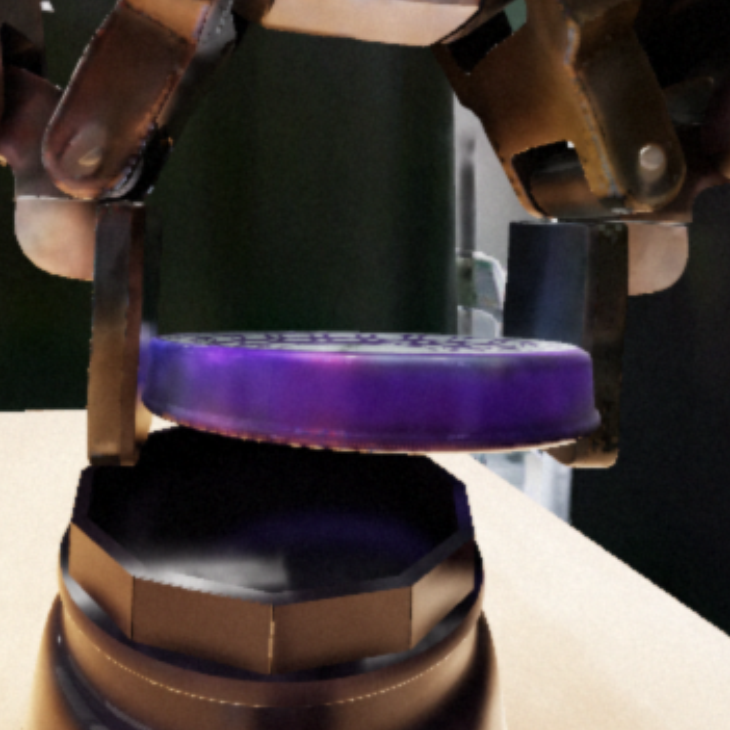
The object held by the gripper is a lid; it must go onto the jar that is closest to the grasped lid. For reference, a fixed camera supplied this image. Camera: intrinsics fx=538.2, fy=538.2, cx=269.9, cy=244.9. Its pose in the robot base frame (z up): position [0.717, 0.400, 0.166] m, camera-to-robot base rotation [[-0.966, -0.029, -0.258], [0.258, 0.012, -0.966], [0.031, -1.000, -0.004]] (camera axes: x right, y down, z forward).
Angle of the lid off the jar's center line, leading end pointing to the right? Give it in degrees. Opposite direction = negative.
1
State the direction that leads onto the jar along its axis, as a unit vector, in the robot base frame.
[0.00, 0.00, -1.00]
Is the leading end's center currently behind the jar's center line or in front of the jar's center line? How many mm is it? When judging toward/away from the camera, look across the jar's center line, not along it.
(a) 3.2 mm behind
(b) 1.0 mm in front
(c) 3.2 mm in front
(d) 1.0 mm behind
a
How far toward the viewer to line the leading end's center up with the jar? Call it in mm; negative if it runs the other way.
3.2
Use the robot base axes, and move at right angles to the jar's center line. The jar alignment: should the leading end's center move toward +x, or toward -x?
+x
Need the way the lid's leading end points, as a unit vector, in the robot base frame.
[0.03, 0.13, -0.99]
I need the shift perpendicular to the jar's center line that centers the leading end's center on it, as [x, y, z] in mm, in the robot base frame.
[13.0, -1.4, 0.0]
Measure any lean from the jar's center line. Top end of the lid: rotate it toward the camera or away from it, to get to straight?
Toward
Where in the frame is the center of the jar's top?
[272, 476]
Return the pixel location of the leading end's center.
[355, 400]
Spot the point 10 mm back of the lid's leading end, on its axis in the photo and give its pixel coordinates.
[355, 337]
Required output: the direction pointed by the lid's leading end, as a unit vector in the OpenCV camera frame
[-0.02, 0.99, -0.13]
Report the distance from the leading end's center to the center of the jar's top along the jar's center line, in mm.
11.7 mm
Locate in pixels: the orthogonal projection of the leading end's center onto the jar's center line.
[275, 401]
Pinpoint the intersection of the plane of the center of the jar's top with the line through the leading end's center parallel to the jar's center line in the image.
[353, 473]
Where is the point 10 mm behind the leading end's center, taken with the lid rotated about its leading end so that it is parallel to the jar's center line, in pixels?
[357, 337]
